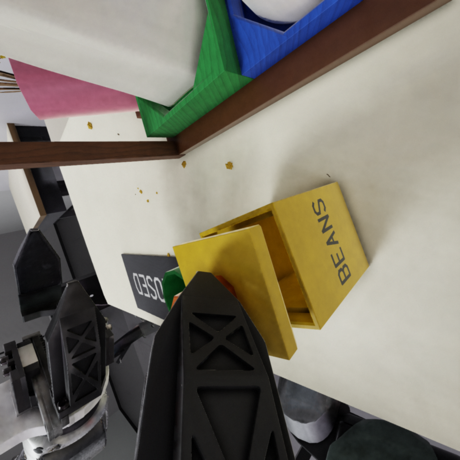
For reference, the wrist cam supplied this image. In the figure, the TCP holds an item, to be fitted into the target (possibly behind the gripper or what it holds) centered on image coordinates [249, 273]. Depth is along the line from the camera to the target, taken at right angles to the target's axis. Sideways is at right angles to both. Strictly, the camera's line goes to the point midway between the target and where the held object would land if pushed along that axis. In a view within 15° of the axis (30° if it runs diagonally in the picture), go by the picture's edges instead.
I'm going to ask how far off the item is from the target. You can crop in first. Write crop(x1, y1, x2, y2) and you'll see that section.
crop(150, 130, 420, 400)
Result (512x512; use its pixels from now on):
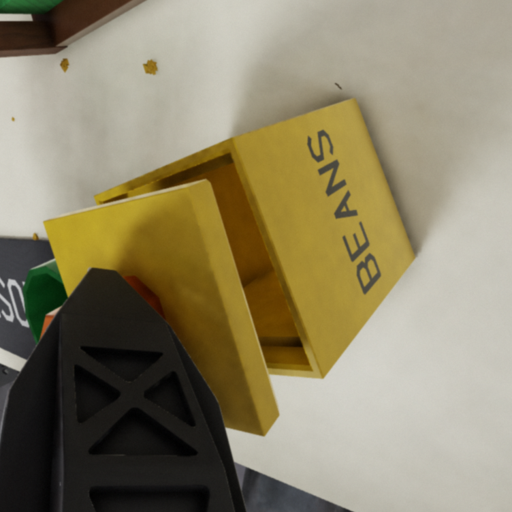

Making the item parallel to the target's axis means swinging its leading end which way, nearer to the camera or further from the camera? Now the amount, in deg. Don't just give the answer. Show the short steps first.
If it were straight, the item would be seen about 52° from end-on
It's seen about 49° from end-on
Its back end leans 52 - 49 = 3° nearer to the camera, so its leading end points further from the camera
=> Nearer, 3 degrees

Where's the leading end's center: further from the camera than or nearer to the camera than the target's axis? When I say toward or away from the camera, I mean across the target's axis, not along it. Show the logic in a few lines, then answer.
Leading end at (160, 296), target at (188, 271)
Gap along the axis ≈ 12.9 mm
Pushed straight in, it lands at (196, 273)
Its miss has a component of 6.6 px nearer to the camera
Scale that way ≈ 2.81 px/mm
Offset = 6.6 / 2.81 = 2.3 mm
=> Nearer

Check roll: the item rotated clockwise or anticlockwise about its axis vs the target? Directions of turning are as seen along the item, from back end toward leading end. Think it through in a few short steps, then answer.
Across its leading end, its midline runs from (129, 198) to (190, 391)
Matched to the target, that would run from (123, 199) to (197, 392)
So it's rolled about 5° clockwise
=> Clockwise

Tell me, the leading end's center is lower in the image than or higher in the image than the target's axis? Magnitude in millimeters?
Lower, 1.4 mm

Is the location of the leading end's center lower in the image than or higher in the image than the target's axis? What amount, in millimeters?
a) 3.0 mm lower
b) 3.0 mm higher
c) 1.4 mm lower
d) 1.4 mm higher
c

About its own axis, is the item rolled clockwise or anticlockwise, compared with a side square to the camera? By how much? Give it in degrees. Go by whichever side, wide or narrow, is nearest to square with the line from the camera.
Clockwise, 22 degrees
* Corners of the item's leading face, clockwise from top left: (69, 212), (212, 177), (283, 408), (123, 379)
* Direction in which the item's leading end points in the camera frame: [0.65, -0.25, 0.72]
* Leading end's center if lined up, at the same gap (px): (151, 294)
